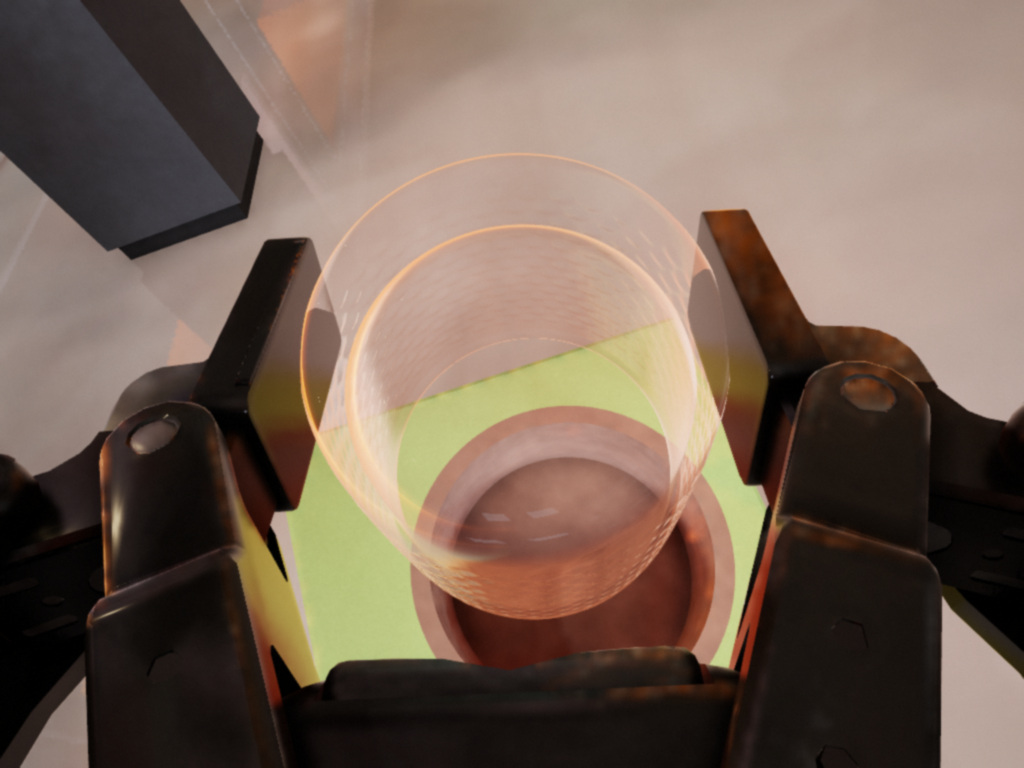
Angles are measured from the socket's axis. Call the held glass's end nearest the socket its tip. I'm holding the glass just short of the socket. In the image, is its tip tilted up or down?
Up
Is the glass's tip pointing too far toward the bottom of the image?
No
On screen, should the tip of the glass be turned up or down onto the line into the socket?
down
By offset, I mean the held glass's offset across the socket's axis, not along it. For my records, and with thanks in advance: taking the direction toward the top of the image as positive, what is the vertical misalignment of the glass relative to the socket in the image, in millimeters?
+22 mm
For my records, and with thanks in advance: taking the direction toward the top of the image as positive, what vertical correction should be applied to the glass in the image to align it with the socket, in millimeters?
-22 mm
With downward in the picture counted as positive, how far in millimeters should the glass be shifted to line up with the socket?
+22 mm
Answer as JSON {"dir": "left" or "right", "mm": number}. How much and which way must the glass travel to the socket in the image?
{"dir": "right", "mm": 9}
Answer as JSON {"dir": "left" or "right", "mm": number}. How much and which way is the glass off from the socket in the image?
{"dir": "left", "mm": 9}
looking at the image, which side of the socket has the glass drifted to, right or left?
left
